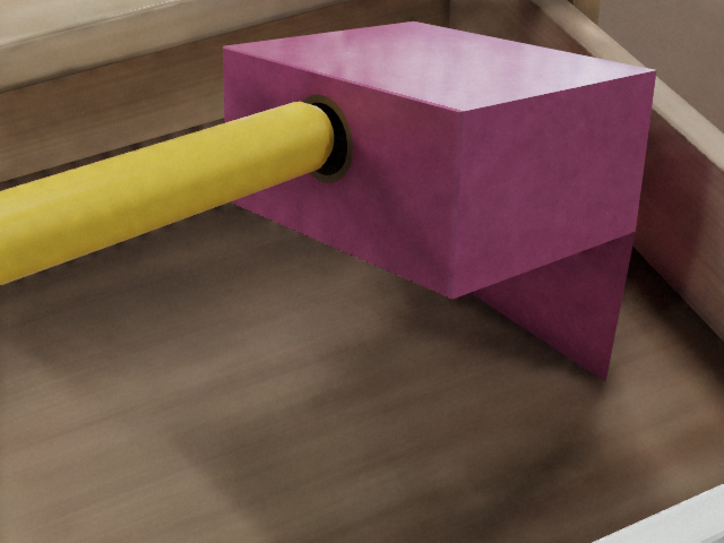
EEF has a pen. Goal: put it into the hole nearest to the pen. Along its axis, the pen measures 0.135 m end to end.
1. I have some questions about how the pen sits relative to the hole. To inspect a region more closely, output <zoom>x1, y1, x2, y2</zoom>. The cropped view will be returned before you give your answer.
<zoom>60, 0, 410, 350</zoom>
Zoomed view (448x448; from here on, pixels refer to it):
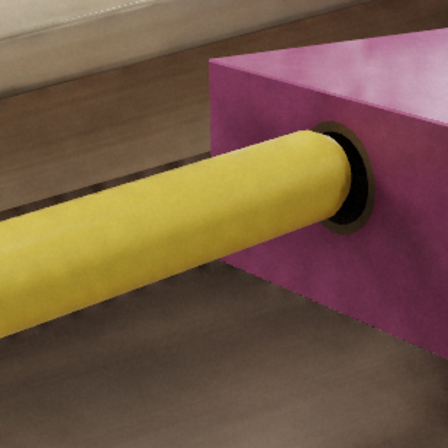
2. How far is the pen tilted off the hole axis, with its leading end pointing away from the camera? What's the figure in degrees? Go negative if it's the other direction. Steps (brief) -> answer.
If it were straight, the pen would be seen about 52° from end-on
It's seen about 51° from end-on
Its back end leans 52 - 51 = 1° nearer to the camera, so its leading end points further from the camera
Final answer: 1
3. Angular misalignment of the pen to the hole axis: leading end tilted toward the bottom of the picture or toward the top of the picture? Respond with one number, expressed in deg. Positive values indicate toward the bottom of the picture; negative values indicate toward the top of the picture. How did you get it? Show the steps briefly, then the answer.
Leading end at [327, 169]
50 mm back along its center line: [64, 258]
If it were straight, that would be at [51, 226]
The difference has a component of 34.1 px toward the bottom of the picture
At about 7.24 px/mm, that's 34.1 / 7.24 = 4.7 mm
Its back end leans asin(4.7 / 50) = 5° that way, so its leading end points toward the top of the picture
Final answer: -5
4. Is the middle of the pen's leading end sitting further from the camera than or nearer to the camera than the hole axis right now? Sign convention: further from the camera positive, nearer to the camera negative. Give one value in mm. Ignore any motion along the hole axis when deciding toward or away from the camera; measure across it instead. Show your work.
Leading end at [327, 169], hole at [336, 178]
Gap along the axis ≈ 1.2 mm
Pushed straight in, it lands at [333, 168]
Its miss has a component of 1.1 px further from the camera
Scale that way ≈ 3.84 px/mm
Offset = 1.1 / 3.84 = 0.3 mm
Final answer: 0.3
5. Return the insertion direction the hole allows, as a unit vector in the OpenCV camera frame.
[0.74, -0.24, 0.63]
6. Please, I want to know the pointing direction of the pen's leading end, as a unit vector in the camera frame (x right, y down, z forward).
[0.71, -0.33, 0.63]
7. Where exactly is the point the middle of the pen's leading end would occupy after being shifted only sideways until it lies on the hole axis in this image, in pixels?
[330, 180]
